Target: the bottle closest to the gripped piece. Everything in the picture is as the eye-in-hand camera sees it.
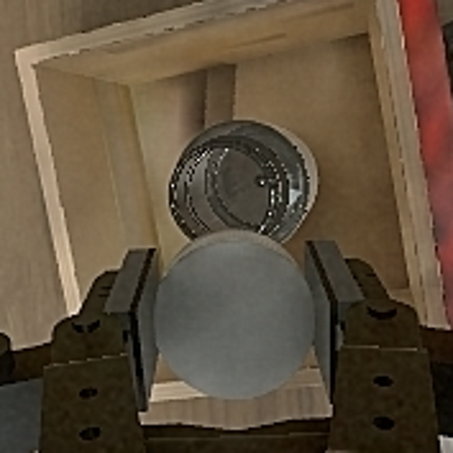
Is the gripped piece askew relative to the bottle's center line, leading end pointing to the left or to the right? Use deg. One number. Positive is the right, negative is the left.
-11

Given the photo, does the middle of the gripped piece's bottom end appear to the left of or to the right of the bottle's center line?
Right

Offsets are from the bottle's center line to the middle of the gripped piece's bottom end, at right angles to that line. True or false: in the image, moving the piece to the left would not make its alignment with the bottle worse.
True

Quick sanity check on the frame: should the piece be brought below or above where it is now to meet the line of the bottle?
Above

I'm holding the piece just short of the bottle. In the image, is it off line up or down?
down
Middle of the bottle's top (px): (220, 196)
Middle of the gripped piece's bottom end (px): (233, 301)
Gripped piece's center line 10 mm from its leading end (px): (233, 311)
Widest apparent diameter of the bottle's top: 112 px
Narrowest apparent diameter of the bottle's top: 108 px

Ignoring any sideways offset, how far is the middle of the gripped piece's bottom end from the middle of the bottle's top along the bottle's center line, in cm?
Unclear when looking along the axis: roughly 2.20 to 4.20 cm. A side view would settle it.
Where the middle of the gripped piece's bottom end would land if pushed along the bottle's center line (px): (253, 276)
